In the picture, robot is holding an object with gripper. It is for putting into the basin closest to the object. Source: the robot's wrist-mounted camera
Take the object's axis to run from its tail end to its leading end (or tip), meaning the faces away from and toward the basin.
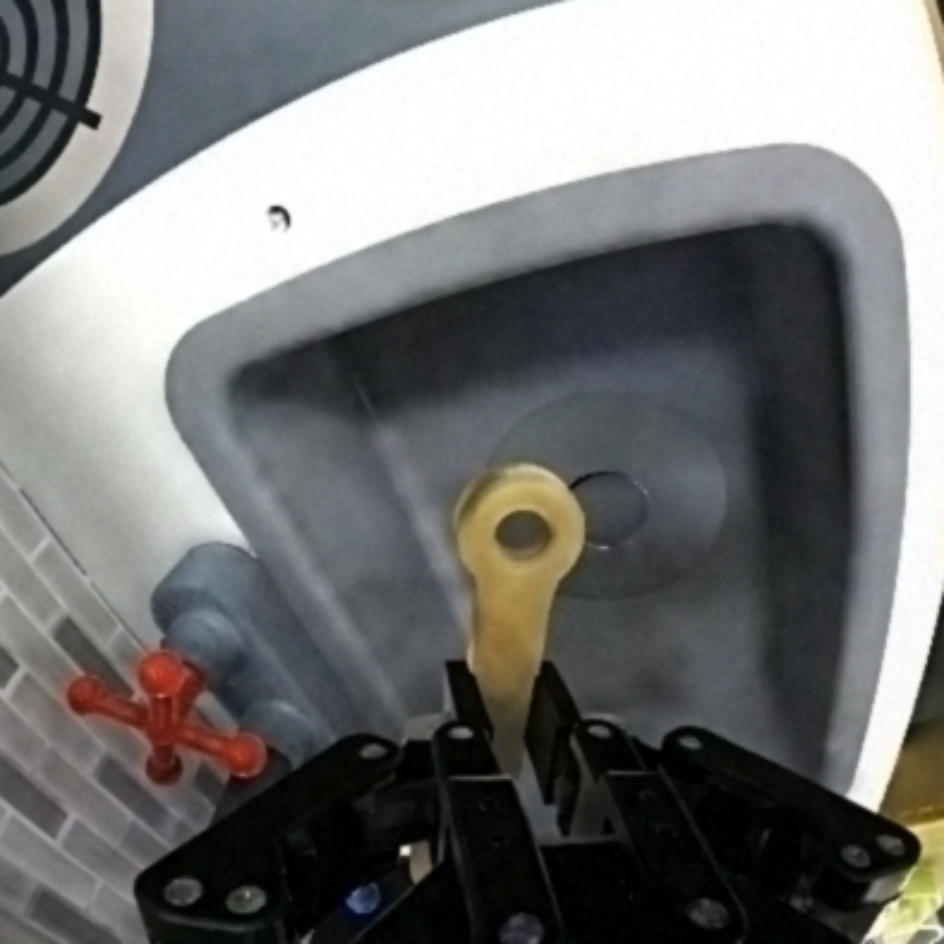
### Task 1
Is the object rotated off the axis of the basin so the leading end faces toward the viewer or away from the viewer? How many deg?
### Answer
Away, 13.4°
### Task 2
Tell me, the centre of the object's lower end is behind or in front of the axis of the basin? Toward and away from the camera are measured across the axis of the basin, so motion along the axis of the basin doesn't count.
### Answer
Behind
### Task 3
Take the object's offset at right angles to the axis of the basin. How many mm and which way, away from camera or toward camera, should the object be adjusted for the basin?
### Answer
9.7 mm toward the camera.
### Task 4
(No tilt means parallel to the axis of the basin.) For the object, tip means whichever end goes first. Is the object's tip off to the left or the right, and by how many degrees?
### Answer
The left, 15.0°
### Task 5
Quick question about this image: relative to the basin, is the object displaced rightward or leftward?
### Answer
It's displaced leftward.
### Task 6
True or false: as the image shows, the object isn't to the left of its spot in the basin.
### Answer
False
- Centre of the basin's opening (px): [602, 644]
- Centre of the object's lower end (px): [496, 737]
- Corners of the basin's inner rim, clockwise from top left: [196, 384], [841, 205], [817, 802], [471, 831]
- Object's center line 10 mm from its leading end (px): [501, 760]
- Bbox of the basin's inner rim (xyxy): [196, 205, 841, 831]
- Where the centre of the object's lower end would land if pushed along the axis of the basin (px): [506, 660]
